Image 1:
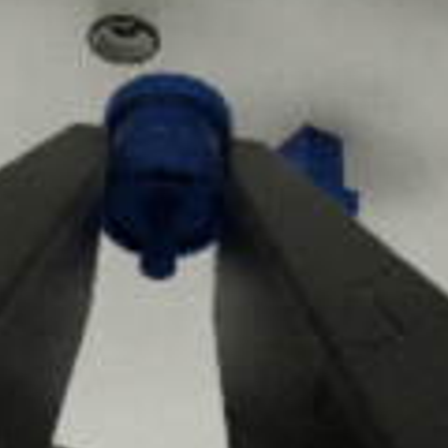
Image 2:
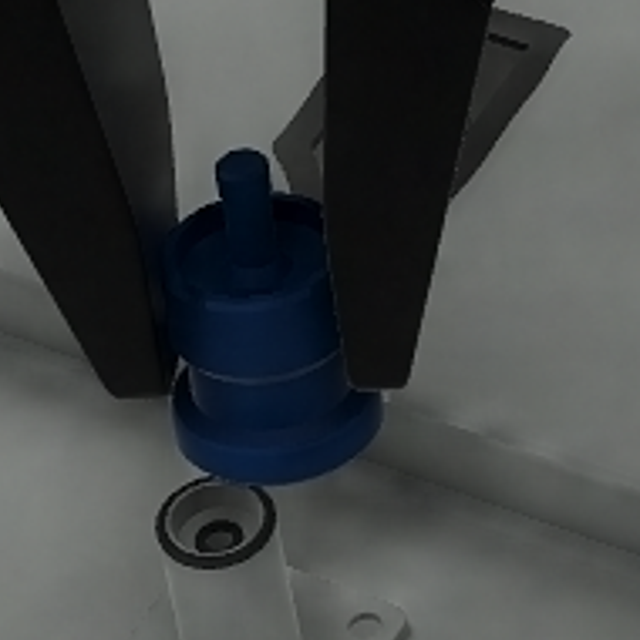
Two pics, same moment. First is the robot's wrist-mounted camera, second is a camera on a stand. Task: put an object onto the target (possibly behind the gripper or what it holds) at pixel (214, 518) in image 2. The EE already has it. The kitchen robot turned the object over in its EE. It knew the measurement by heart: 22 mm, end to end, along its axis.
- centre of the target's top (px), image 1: [122, 43]
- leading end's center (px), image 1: [168, 119]
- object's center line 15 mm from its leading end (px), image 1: [160, 216]
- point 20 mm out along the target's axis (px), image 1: [106, 185]
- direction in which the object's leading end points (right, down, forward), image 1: [0.08, -0.61, 0.79]
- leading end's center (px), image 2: [280, 425]
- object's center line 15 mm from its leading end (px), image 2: [252, 250]
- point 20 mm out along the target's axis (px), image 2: [173, 326]
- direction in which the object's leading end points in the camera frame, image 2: [0.12, 0.77, 0.63]
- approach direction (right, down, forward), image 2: [0.13, 0.63, 0.76]
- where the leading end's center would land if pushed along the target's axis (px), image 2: [299, 521]
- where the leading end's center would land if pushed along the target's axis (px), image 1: [173, 51]
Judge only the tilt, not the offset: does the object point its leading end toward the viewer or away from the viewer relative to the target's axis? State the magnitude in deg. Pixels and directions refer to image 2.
11° toward
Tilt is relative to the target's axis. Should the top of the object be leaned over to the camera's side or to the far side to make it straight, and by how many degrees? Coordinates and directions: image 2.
To the camera's side, 11 degrees.
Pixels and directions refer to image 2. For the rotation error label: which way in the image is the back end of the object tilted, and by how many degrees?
Right, 2°
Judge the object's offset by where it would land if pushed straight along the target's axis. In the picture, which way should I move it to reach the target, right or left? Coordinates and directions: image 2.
left
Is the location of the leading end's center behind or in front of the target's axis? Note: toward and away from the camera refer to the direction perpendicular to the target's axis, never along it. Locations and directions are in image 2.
in front
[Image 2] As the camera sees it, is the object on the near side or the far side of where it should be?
the near side
